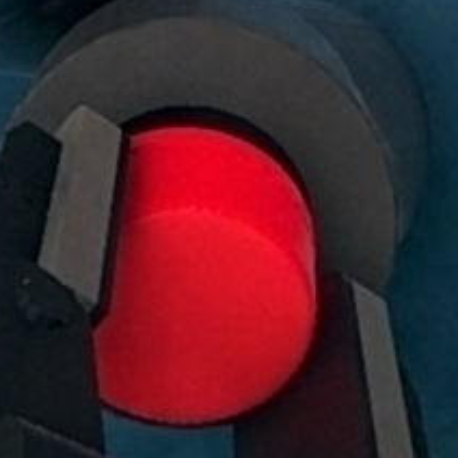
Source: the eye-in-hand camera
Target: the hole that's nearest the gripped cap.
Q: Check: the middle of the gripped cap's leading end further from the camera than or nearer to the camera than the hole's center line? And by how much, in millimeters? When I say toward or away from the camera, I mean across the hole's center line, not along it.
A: 1.7 mm nearer
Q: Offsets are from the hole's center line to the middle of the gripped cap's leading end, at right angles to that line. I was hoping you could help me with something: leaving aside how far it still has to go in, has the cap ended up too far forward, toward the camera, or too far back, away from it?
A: forward
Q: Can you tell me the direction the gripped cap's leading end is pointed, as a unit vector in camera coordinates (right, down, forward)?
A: [0.02, -0.31, 0.95]
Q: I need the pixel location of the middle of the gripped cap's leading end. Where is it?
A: (186, 238)
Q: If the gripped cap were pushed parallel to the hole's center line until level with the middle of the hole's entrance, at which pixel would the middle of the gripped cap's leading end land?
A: (187, 212)
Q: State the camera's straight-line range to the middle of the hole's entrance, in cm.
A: 21.1 cm
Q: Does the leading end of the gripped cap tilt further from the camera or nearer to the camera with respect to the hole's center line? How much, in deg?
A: 16 degrees nearer
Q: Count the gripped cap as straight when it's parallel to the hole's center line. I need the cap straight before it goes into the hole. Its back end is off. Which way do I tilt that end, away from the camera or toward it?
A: Toward the camera.
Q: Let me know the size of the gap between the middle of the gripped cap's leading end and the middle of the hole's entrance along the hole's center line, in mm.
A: 10.9
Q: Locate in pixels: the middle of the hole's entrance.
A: (190, 225)
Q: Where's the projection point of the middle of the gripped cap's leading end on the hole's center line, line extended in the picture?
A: (189, 251)
